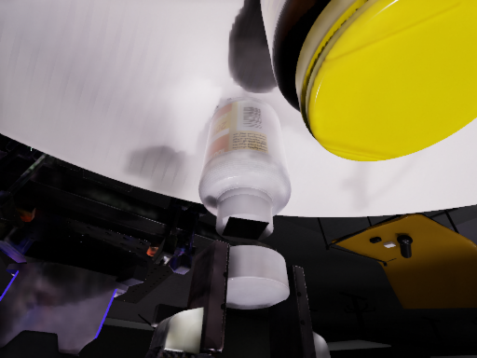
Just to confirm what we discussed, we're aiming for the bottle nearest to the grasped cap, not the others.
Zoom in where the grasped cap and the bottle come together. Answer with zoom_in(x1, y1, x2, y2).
zoom_in(190, 190, 330, 330)
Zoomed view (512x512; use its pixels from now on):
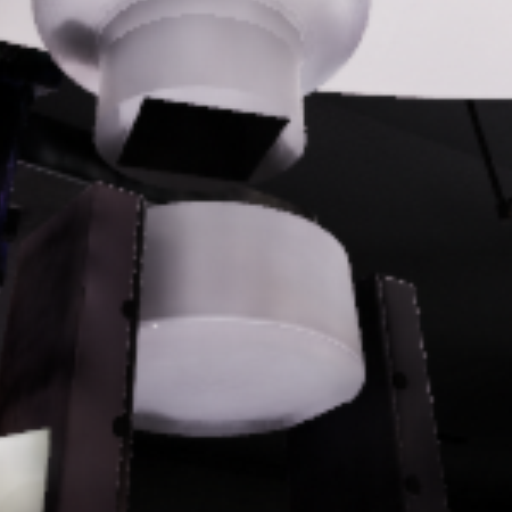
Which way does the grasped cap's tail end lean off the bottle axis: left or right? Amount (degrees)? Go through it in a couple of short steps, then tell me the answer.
Leading end at (206, 275)
10 mm back along its center line: (208, 349)
If it were straight, that would be at (206, 352)
The difference has a component of 1.3 px right
At about 7.67 px/mm, that's 1.3 / 7.67 = 0.2 mm
Its tail end leans asin(0.2 / 10) = 1° that way, so its leading end points left
Answer: Right, 1°
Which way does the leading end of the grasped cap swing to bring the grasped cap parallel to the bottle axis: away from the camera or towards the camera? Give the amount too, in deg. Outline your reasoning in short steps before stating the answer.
Leading end at (206, 275)
10 mm back along its center line: (208, 349)
If it were straight, that would be at (206, 352)
The difference has a component of 2.2 px towards the camera
At about 2.28 px/mm, that's 2.2 / 2.28 = 1.0 mm
Its tail end leans asin(1.0 / 10) = 6° that way, so its leading end points away from the camera
Answer: Towards, 6°
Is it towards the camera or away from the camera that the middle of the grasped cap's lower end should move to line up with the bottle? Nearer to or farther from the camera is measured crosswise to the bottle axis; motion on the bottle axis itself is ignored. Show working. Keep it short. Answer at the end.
Leading end at (206, 275), bottle at (199, 143)
Gap along the axis ≈ 16.5 mm
Pushed straight on, it lands at (206, 166)
Its miss has a component of 22.6 px away from the camera
Scale that way ≈ 3.21 px/mm
Offset = 22.6 / 3.21 = 7.0 mm
Answer: Towards
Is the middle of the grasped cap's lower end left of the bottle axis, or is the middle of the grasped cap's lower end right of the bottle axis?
Right
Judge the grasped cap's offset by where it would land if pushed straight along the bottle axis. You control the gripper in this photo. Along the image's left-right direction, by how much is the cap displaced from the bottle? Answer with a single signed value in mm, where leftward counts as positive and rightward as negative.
-1.1 mm
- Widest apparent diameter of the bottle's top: 210 px
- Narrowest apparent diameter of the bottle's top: 103 px
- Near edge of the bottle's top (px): (199, 85)
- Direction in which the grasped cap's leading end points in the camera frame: [0.01, -0.68, 0.73]
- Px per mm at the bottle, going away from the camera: 3.4
